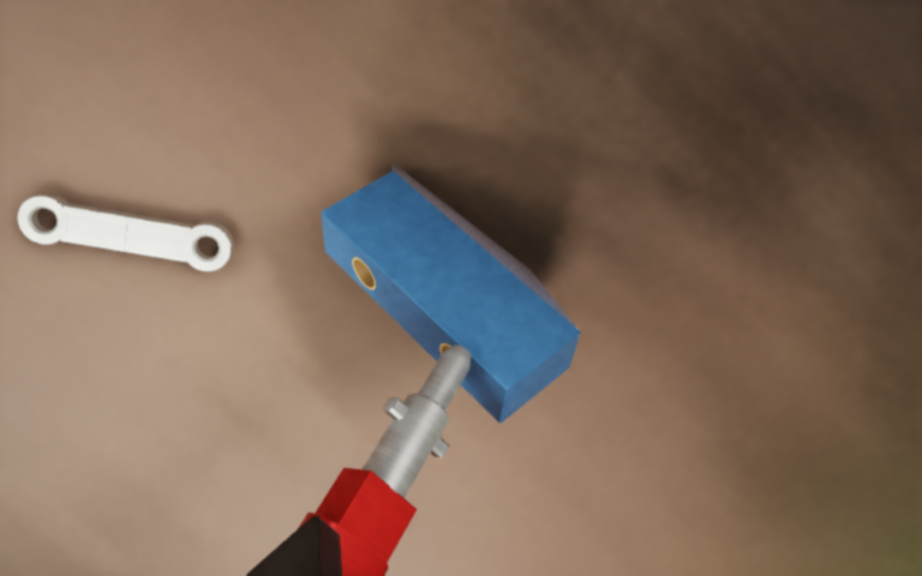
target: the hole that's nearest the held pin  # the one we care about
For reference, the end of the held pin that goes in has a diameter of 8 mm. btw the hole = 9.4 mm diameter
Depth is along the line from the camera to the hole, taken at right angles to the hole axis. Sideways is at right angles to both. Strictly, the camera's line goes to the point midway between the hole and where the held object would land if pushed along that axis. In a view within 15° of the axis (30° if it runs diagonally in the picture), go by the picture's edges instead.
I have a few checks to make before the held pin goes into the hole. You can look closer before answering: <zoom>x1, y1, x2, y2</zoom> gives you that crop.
<zoom>330, 270, 520, 460</zoom>
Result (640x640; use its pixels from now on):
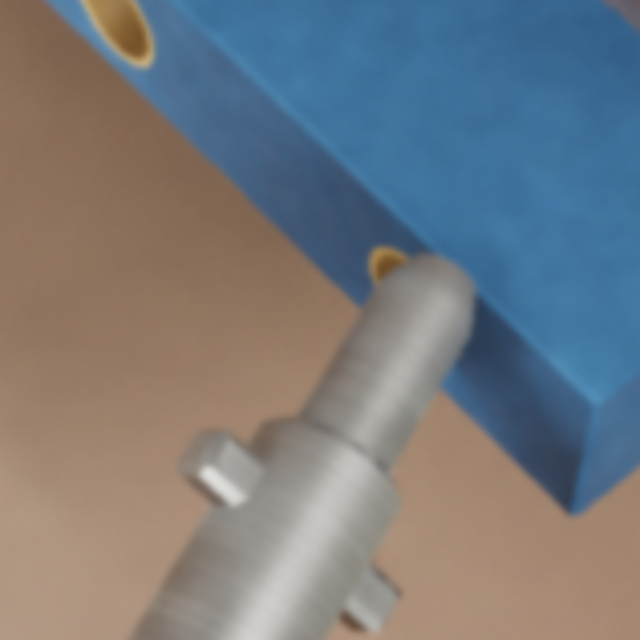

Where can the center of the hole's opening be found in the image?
[415, 304]

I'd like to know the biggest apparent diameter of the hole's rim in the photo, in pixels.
119 px

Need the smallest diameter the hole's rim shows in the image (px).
47 px

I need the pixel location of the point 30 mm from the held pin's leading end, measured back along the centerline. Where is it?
[248, 603]

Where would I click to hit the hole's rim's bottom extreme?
[450, 352]

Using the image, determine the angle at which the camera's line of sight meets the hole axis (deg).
67°

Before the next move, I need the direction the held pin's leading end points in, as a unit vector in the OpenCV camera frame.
[0.46, -0.74, 0.49]

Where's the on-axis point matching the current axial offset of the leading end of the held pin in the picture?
[405, 312]

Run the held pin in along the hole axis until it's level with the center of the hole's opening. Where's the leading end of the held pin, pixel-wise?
[455, 265]

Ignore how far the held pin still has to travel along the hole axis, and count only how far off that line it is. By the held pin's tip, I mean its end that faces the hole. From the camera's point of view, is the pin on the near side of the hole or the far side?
The near side.

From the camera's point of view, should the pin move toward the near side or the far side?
Toward the far side.

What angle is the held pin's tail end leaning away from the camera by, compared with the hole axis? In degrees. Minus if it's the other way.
-3
